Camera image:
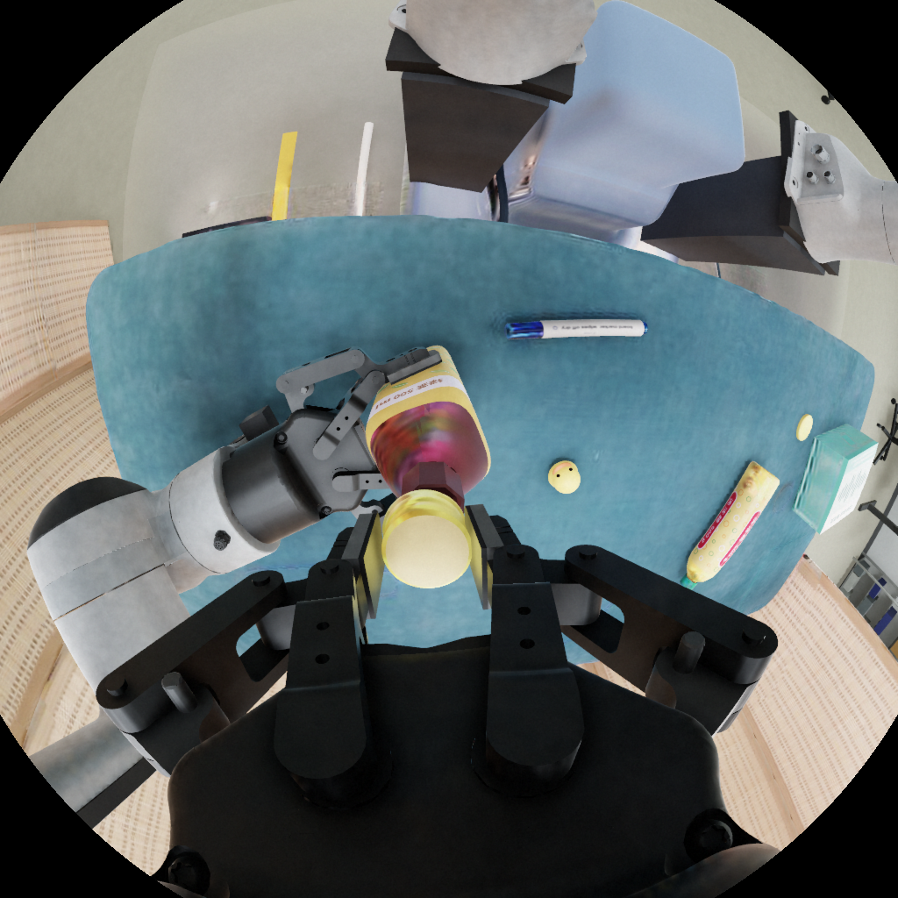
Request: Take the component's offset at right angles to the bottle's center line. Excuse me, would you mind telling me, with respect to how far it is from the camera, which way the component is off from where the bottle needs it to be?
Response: Too far from the camera

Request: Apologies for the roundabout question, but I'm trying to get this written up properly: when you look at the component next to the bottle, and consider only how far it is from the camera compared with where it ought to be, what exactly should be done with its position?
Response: Move it closer to the camera

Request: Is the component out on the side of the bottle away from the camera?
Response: Yes

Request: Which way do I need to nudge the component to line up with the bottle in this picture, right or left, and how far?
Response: Right, 3.7 mm

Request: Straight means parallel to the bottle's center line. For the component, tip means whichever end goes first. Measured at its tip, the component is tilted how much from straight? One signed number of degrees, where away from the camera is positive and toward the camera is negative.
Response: +17°

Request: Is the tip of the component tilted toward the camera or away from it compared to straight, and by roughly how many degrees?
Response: Away from the camera, 17°

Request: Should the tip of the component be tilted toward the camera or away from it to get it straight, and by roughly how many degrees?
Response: Toward the camera, 17°
